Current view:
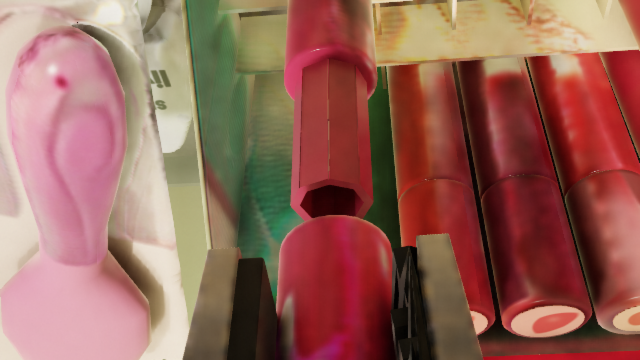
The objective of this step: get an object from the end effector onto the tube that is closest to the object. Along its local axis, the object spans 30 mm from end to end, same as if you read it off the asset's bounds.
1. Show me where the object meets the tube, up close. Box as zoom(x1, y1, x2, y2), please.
zoom(200, 80, 480, 360)
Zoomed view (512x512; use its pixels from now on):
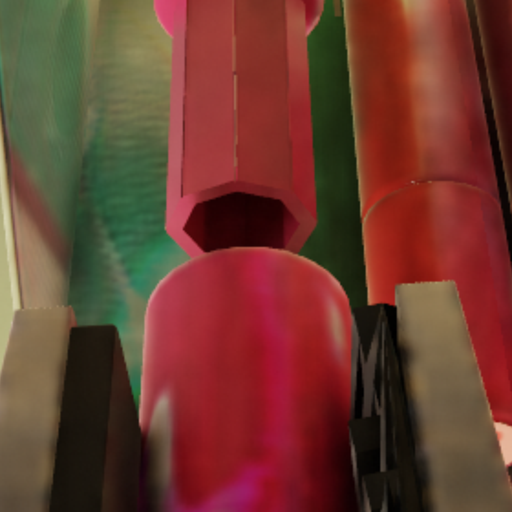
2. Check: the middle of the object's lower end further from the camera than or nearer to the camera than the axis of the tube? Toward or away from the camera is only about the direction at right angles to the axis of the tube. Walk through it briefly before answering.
Leading end at (248, 317), tube at (240, 227)
Gap along the axis ≈ 7.7 mm
Pushed straight on, it lands at (247, 240)
Its miss has a component of 13.8 px further from the camera
Scale that way ≈ 6.69 px/mm
Offset = 13.8 / 6.69 = 2.1 mm
=> further
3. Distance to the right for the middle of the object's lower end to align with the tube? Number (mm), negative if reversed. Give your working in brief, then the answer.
Leading end at (248, 317), tube at (240, 227)
Gap along the axis ≈ 7.7 mm
Pushed straight on, it lands at (247, 240)
Its miss has a component of 6.4 px to the right
Scale that way ≈ 11.61 px/mm
Offset = 6.4 / 11.61 = 0.6 mm
=> -0.6
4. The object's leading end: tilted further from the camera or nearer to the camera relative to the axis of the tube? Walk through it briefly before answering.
If it were straight, the object would be seen about 59° from end-on
It's seen about 47° from end-on
Its tail end leans 59 - 47 = 12° nearer to the camera, so its leading end points further from the camera
=> further
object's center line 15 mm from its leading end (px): (252, 467)
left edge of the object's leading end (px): (145, 318)
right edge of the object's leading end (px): (350, 315)
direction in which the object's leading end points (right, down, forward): [0.00, -0.65, 0.76]
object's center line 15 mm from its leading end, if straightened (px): (250, 488)
